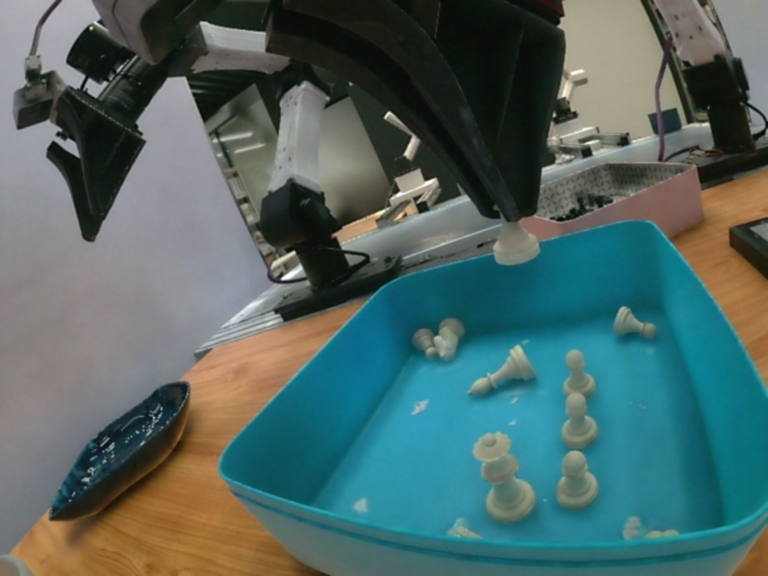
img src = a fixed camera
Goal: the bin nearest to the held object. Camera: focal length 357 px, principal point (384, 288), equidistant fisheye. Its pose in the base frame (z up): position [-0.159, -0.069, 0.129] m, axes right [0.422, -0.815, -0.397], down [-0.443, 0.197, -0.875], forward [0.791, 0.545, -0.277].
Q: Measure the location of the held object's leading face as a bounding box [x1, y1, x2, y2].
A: [495, 246, 539, 265]

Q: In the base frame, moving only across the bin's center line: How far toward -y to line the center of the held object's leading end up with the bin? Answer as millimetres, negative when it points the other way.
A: -18

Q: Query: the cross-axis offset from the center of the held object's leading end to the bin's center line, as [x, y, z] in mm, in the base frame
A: [-25.9, 17.9, 0.0]

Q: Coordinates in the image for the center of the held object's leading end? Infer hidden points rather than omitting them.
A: (517, 255)

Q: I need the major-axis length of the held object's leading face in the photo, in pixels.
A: 45 px

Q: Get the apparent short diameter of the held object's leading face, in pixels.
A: 17 px

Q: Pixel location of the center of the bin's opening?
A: (480, 327)

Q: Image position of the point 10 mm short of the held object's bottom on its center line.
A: (512, 233)

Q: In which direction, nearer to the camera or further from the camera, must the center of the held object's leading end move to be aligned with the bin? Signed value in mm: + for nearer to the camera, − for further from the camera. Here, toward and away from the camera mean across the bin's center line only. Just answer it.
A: 20

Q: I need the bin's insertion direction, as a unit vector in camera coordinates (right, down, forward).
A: [0.40, 0.87, 0.28]

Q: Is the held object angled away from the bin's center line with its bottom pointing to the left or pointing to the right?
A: left

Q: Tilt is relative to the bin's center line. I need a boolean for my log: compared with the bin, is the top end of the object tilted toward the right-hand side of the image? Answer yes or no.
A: yes

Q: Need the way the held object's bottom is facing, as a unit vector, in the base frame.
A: [0.02, 0.07, -1.00]

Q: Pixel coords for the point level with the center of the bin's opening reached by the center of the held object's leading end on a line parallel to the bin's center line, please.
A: (528, 289)

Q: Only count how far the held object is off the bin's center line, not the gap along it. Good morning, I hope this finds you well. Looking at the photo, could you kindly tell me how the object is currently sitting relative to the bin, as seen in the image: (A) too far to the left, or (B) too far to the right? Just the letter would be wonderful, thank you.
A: B

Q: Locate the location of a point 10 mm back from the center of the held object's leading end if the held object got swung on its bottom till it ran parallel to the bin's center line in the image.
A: (510, 233)
